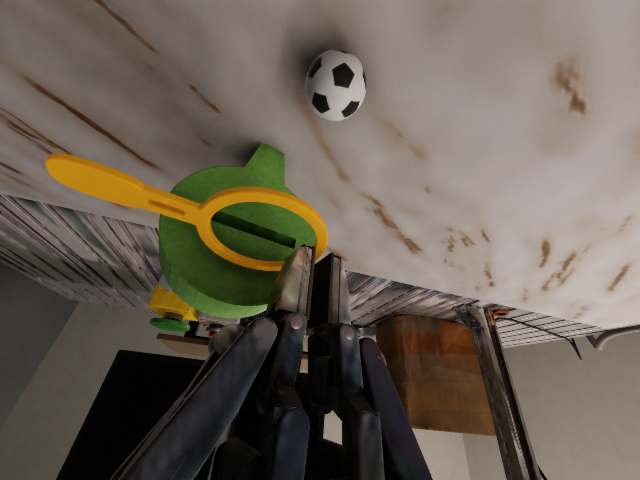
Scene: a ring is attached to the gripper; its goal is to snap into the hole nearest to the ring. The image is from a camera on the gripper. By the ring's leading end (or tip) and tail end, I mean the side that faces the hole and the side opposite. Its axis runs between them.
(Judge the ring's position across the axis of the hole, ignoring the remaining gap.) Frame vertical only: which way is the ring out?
Toward the bottom

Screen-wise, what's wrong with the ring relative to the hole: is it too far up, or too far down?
It's too far down on the screen.

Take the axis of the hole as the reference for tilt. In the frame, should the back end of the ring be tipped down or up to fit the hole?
down

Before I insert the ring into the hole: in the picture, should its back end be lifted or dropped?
Dropped

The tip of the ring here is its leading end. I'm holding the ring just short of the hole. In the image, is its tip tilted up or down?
Down
